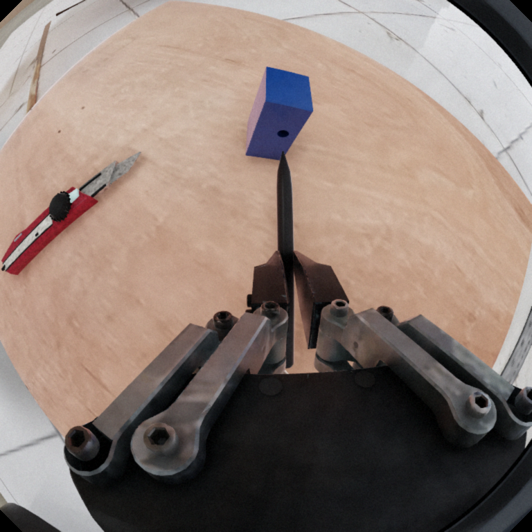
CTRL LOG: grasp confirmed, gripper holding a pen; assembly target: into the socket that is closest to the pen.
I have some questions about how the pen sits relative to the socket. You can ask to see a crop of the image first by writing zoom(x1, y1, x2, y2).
zoom(240, 110, 340, 210)
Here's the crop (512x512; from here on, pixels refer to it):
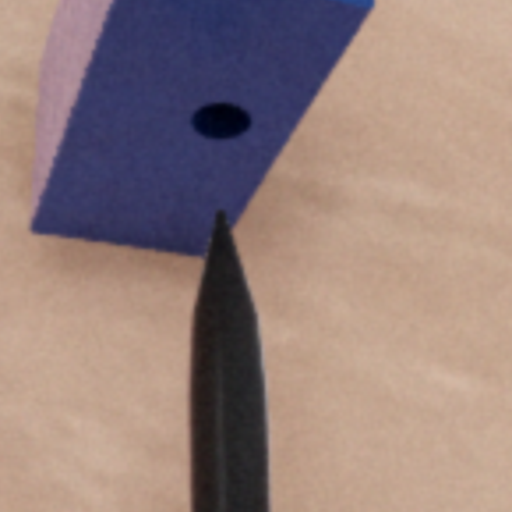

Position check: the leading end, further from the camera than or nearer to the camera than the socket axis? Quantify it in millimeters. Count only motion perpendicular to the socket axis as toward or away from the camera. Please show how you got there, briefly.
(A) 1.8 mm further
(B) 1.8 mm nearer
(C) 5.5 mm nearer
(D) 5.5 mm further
Leading end at (221, 211), socket at (221, 121)
Gap along the axis ≈ 15.2 mm
Pushed straight in, it lands at (218, 112)
Its miss has a component of 9.0 px nearer to the camera
Scale that way ≈ 4.93 px/mm
Offset = 9.0 / 4.93 = 1.8 mm
=> B

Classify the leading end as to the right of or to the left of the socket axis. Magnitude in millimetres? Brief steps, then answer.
Leading end at (221, 211), socket at (221, 121)
Gap along the axis ≈ 15.2 mm
Pushed straight in, it lands at (218, 112)
Its miss has a component of 2.0 px to the left
Scale that way ≈ 8.16 px/mm
Offset = 2.0 / 8.16 = 0.2 mm
=> left, 0.2 mm

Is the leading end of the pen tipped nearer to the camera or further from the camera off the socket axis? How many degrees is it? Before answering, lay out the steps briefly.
If it were straight, the pen would be seen about 55° from end-on
It's seen about 62° from end-on
Its back end leans 62 - 55 = 7° further from the camera, so its leading end points nearer to the camera
=> nearer, 7°

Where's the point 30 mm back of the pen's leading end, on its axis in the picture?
(228, 451)

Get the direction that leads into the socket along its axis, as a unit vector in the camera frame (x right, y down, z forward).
[0.01, -0.99, 0.14]

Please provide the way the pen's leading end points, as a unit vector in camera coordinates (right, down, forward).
[-0.01, -1.00, 0.03]
